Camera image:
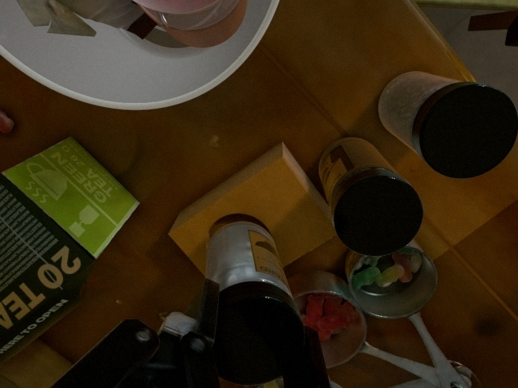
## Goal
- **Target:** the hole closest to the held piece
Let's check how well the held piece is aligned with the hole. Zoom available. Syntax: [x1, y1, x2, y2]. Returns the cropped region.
[80, 128, 340, 388]
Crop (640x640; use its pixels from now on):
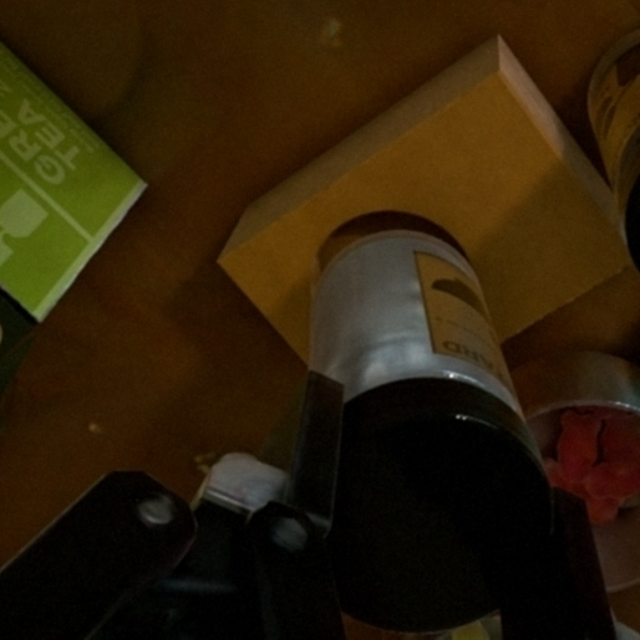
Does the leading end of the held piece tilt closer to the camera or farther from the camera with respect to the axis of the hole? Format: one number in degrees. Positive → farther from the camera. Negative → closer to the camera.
5
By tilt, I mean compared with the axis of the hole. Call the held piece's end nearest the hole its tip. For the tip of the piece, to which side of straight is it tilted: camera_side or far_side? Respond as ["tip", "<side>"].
["tip", "far_side"]
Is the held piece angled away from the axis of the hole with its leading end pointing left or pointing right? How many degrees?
left, 7°
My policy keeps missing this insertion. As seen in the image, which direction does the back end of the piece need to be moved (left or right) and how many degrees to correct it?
Left, 7 degrees
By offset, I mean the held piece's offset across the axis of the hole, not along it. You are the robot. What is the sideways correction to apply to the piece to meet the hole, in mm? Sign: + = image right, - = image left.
-2.3 mm
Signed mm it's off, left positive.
-2.3 mm
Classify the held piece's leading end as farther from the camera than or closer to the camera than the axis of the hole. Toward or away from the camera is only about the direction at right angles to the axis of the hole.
closer
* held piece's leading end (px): [397, 307]
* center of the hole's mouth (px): [392, 285]
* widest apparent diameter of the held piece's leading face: 169 px
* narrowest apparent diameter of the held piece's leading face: 153 px
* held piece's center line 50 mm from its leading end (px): [410, 408]
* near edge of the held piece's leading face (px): [409, 228]
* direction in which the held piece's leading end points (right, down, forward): [-0.10, -0.29, 0.95]
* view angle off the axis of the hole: 28°
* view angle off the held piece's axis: 25°
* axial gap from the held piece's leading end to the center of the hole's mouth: 15.7 mm
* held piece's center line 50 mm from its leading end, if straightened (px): [377, 423]
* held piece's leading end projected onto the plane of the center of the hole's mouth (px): [401, 278]
